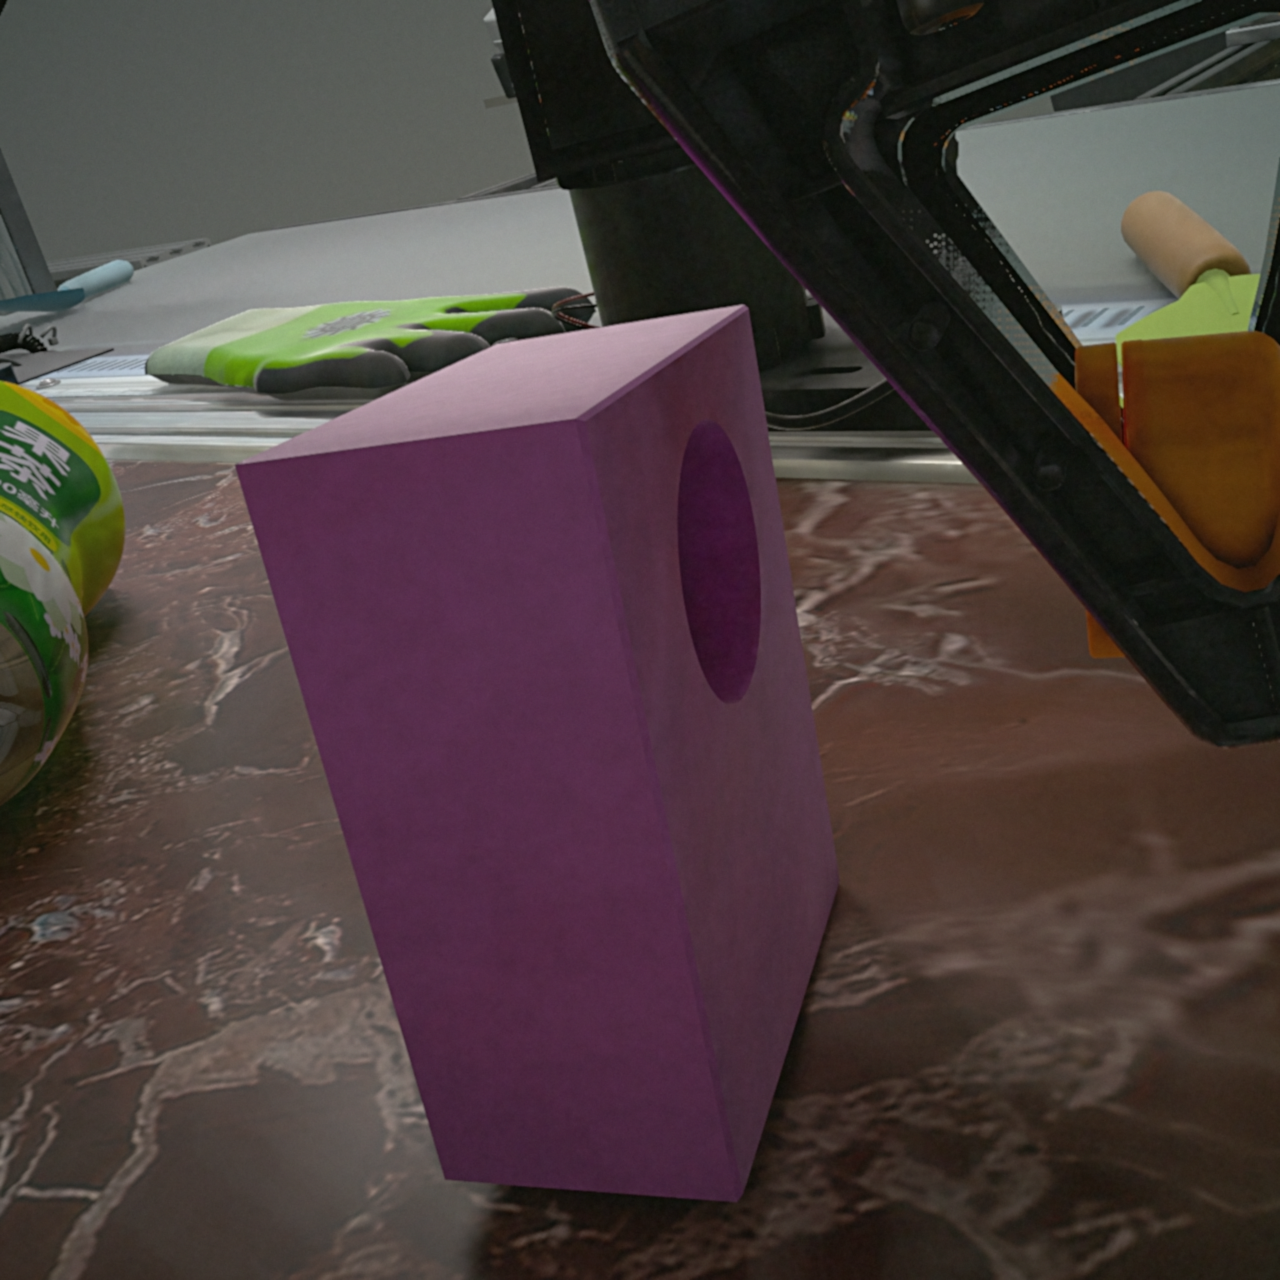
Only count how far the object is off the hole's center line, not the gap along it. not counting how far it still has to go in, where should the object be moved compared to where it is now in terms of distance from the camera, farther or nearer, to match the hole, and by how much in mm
farther, 4.3 mm

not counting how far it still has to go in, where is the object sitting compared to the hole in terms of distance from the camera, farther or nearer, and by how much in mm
nearer, 4.3 mm

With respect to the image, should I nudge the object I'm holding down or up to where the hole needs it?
down

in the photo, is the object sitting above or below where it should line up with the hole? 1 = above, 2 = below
1
